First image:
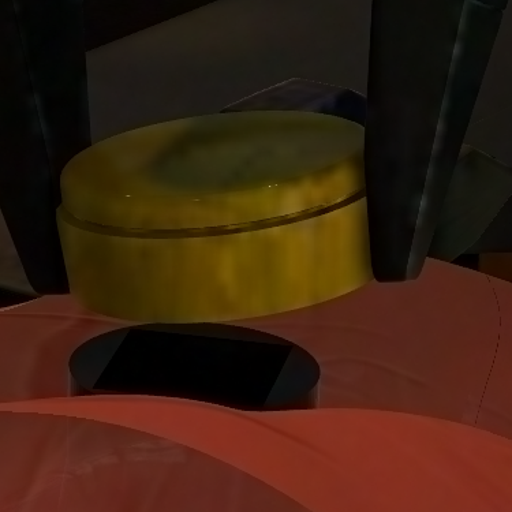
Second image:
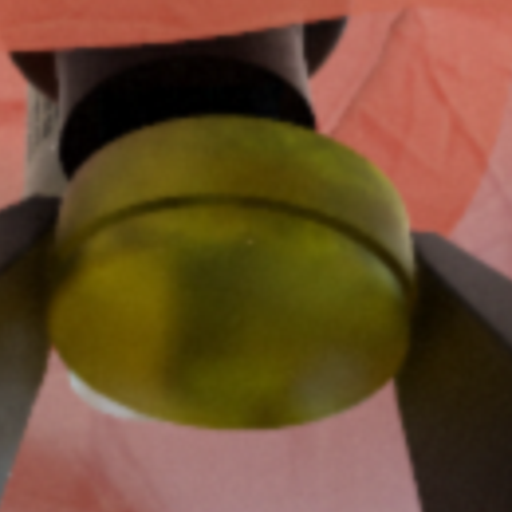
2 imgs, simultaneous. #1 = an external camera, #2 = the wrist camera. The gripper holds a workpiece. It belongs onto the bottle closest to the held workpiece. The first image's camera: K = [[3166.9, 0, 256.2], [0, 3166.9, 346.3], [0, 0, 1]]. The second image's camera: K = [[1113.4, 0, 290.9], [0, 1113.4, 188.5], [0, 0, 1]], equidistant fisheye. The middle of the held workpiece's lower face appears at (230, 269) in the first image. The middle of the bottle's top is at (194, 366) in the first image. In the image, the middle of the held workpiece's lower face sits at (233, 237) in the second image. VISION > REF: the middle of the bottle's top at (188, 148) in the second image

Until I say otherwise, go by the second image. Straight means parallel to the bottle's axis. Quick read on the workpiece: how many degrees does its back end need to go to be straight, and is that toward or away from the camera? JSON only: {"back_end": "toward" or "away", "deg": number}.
{"back_end": "away", "deg": 1.9}
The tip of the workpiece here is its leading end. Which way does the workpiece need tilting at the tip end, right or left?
Left
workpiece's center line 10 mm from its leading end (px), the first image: (221, 190)
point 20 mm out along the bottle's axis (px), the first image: (201, 213)
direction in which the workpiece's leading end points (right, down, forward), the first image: [0.11, 0.94, 0.32]
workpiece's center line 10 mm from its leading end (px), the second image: (228, 311)
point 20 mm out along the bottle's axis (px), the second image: (204, 287)
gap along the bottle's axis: 13.3 mm
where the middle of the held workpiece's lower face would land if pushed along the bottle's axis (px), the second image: (222, 149)
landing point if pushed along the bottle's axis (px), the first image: (226, 370)
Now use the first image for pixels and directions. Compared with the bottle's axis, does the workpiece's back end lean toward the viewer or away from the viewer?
away
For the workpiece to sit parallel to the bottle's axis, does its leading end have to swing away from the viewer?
yes
